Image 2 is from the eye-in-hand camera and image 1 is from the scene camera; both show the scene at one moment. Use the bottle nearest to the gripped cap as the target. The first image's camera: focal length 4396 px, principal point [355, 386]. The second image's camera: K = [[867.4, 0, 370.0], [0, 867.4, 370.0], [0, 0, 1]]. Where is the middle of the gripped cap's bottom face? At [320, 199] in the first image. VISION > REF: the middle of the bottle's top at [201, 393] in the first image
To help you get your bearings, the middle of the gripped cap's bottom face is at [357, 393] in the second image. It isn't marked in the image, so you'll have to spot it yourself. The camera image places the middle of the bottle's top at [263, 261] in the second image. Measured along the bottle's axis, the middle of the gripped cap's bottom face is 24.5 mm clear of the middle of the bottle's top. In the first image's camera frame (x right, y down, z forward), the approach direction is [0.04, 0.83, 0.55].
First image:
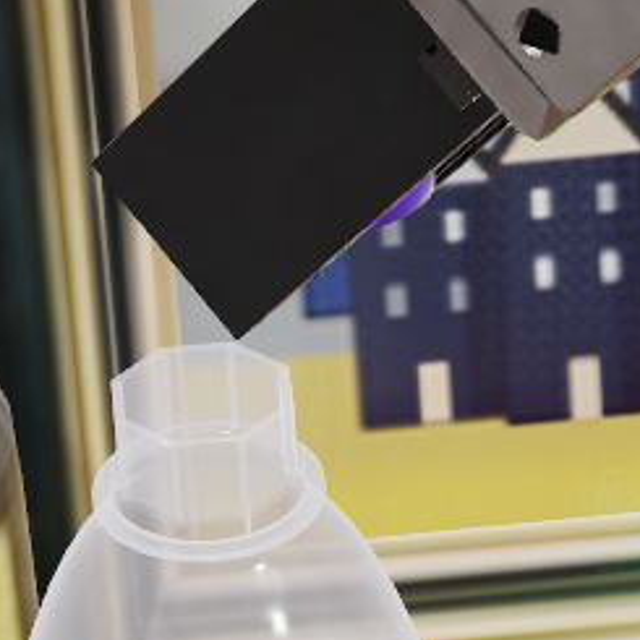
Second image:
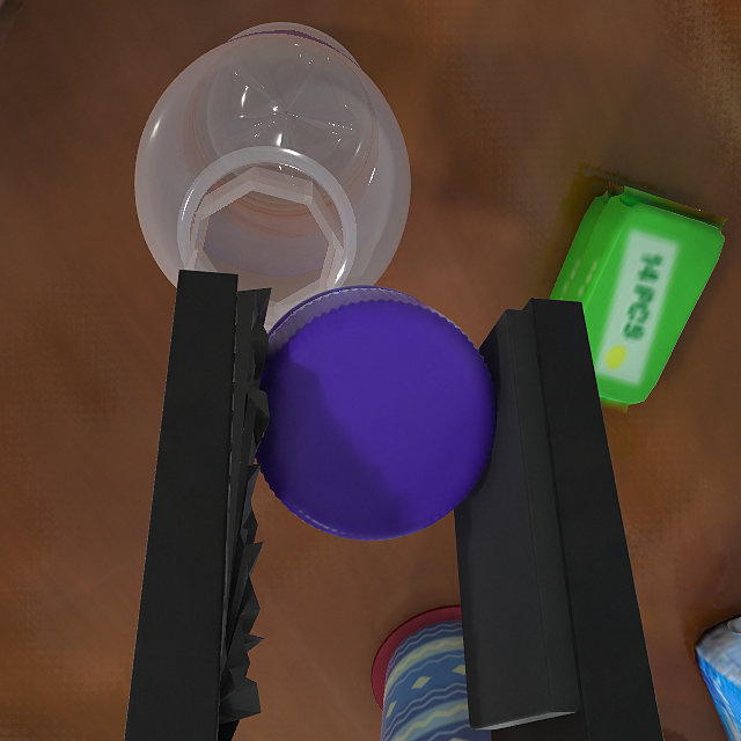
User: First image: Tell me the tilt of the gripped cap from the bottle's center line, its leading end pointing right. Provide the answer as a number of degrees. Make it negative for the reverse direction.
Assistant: +5.7

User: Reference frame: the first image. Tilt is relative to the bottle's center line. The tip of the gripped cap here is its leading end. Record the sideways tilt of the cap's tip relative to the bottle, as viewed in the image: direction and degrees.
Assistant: Right, 5.7°

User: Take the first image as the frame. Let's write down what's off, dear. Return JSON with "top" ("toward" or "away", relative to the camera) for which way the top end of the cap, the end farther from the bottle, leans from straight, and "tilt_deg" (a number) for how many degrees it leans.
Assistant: {"top": "away", "tilt_deg": 10.0}

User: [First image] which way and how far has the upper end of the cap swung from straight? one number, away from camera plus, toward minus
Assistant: +10.0°

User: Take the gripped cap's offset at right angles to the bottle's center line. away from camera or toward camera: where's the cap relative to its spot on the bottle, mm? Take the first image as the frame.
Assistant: away from camera, 6.1 mm

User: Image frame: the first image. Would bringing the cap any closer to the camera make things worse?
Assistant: No

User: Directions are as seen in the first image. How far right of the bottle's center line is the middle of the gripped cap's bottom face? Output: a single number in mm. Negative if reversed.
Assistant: +16.6

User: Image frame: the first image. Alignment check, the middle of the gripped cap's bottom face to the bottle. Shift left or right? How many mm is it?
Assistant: 16.6 mm left
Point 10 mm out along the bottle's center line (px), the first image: [197, 328]
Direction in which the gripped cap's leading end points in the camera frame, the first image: [0.15, 0.90, 0.40]
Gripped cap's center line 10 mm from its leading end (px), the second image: [370, 413]
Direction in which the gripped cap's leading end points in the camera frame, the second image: [-0.18, -0.21, 0.96]
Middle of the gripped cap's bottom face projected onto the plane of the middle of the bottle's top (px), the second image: [348, 332]
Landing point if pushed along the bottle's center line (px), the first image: [328, 359]
